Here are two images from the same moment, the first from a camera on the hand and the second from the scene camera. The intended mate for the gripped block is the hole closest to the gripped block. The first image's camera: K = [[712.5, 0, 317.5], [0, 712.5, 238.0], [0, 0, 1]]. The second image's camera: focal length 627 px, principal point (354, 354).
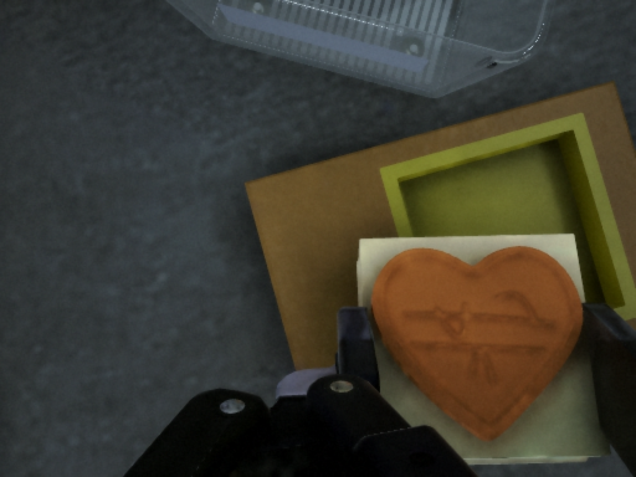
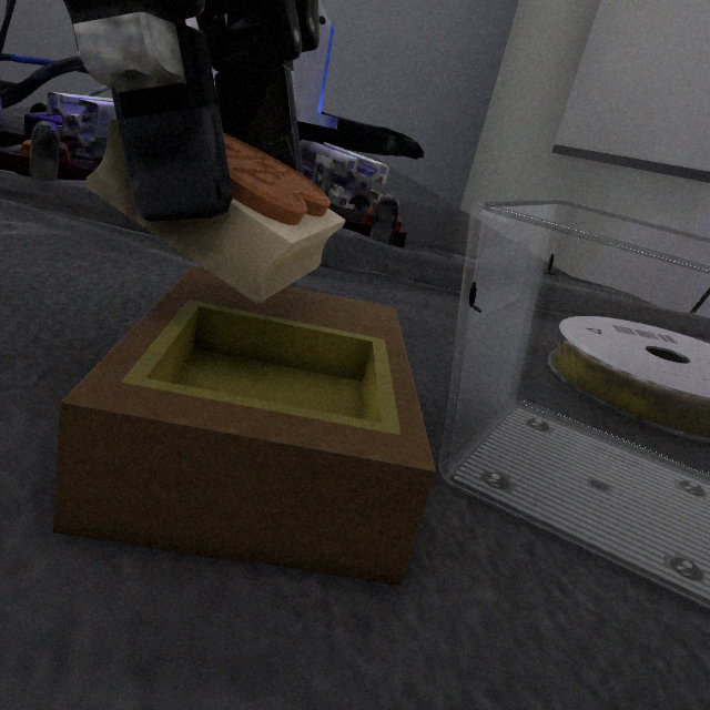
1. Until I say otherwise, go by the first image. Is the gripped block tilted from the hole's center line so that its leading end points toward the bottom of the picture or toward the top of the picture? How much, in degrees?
Down, 19 degrees
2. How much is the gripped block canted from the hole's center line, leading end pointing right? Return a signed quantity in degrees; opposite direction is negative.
1
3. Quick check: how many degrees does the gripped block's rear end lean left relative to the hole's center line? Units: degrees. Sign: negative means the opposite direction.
1
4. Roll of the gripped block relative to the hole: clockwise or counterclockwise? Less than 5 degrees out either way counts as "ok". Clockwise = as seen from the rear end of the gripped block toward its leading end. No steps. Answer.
Clockwise
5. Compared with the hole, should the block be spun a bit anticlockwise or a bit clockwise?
anticlockwise
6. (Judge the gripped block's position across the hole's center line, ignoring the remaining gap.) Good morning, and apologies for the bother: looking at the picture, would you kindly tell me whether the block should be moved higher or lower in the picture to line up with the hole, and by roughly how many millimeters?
Higher, by 29.7 mm
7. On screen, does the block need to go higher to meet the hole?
Yes
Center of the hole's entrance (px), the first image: (510, 241)
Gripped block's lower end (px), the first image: (464, 357)
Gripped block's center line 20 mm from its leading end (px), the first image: (480, 337)
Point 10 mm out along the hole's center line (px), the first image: (521, 239)
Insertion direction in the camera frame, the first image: [0.00, 0.05, 1.00]
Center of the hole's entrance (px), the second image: (277, 356)
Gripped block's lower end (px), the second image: (216, 232)
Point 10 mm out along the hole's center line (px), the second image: (284, 320)
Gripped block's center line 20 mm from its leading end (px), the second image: (248, 168)
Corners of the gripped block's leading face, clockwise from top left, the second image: (82, 185), (184, 177), (317, 268), (257, 305)
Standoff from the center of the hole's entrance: 22.4 mm
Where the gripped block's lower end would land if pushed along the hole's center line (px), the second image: (205, 308)
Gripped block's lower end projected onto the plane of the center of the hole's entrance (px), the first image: (447, 347)
